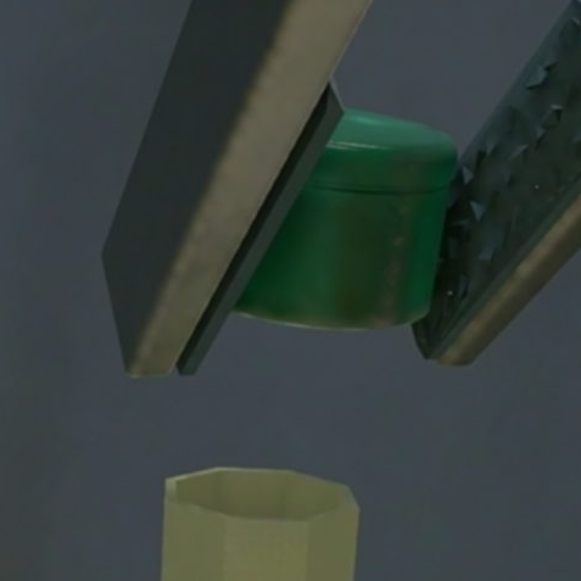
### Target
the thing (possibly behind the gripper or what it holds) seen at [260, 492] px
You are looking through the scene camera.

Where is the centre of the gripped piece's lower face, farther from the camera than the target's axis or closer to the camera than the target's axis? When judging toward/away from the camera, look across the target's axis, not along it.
Closer
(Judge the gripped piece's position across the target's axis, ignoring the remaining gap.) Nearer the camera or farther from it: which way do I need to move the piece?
Farther from it.
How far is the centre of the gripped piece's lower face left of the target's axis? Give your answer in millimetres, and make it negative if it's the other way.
-4.3
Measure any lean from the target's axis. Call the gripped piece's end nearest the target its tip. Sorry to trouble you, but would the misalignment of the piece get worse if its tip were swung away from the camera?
Yes
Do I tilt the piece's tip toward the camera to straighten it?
Yes.
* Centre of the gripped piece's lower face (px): (303, 292)
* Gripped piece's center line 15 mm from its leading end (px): (318, 182)
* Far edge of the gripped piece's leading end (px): (305, 262)
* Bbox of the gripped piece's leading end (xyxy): [177, 258, 427, 331]
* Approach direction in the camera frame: [-0.06, 0.97, 0.24]
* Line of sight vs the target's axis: 75°
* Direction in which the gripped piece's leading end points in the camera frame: [-0.13, 0.92, 0.37]
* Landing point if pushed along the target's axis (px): (290, 498)
